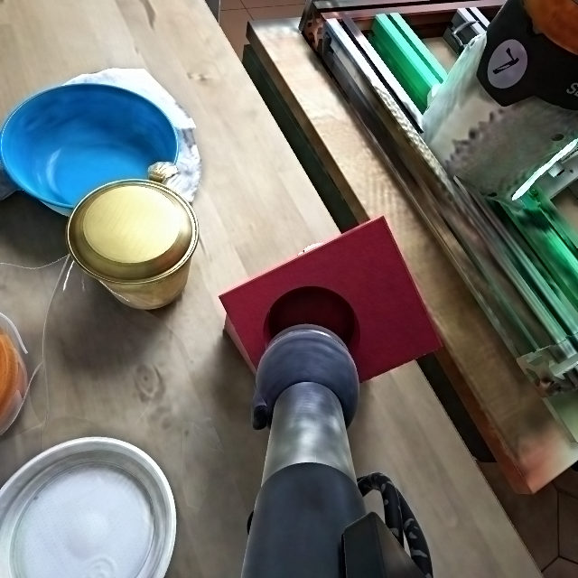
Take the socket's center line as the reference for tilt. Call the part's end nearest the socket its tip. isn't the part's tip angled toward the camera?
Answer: yes
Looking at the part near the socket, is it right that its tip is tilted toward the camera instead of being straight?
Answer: Yes
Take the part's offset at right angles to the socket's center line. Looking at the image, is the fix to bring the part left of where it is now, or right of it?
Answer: The fix is to bring it right.
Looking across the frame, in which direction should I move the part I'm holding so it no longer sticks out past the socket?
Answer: To the right.
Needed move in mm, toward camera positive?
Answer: 13.5 mm
